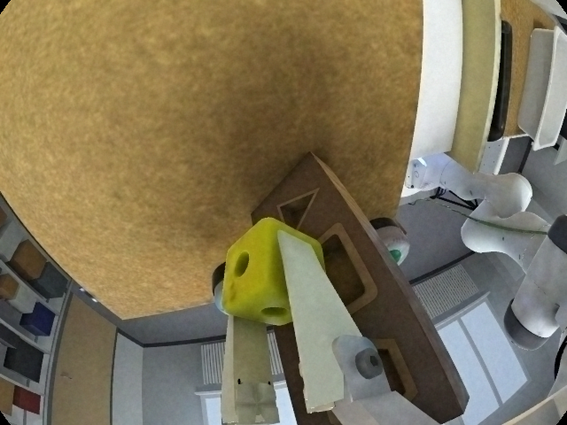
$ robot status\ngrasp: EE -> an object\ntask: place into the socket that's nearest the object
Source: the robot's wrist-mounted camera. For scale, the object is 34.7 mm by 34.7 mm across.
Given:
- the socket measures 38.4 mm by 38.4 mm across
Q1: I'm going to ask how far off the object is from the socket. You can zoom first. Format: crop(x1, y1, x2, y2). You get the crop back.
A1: crop(180, 160, 410, 390)
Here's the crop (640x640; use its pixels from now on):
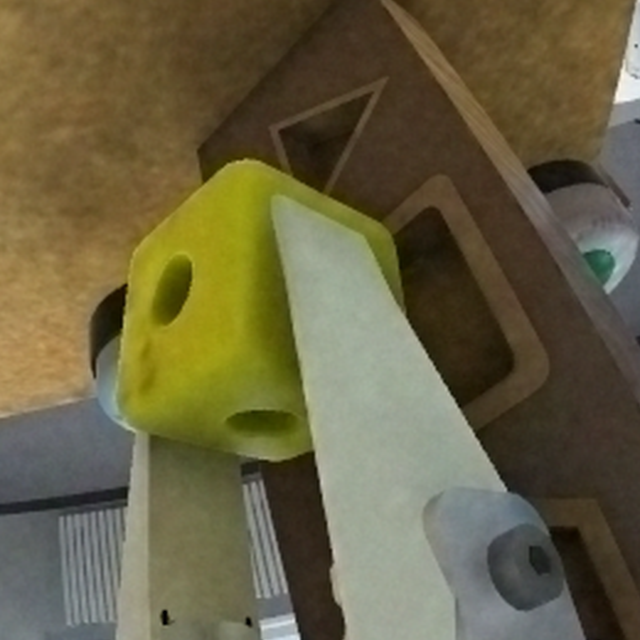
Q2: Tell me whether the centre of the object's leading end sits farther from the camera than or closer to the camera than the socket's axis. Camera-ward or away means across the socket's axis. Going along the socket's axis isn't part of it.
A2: farther
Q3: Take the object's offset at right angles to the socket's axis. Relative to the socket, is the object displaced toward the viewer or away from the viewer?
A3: Away from the viewer
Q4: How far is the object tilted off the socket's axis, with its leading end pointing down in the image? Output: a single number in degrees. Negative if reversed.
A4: 0
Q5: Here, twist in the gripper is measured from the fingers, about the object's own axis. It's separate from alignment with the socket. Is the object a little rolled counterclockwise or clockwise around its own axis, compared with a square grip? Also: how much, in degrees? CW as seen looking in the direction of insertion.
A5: 11° clockwise
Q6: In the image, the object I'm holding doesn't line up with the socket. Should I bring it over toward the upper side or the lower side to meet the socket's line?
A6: upper
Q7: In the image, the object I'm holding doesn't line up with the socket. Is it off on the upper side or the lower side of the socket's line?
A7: lower
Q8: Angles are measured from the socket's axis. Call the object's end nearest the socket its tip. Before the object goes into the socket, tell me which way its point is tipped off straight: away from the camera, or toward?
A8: Toward
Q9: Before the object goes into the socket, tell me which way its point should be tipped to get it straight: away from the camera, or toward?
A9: Away
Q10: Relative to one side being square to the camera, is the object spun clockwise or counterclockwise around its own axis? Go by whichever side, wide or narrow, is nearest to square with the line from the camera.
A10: counterclockwise
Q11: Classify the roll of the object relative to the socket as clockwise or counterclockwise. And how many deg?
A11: 12° clockwise
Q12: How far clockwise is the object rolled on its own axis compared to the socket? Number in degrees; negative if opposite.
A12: 12
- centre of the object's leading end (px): (339, 350)
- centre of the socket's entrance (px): (394, 338)
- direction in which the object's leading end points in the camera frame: [0.77, 0.42, 0.48]
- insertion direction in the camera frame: [0.72, 0.41, 0.56]
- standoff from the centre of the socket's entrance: 8.3 mm
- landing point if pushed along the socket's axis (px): (369, 359)
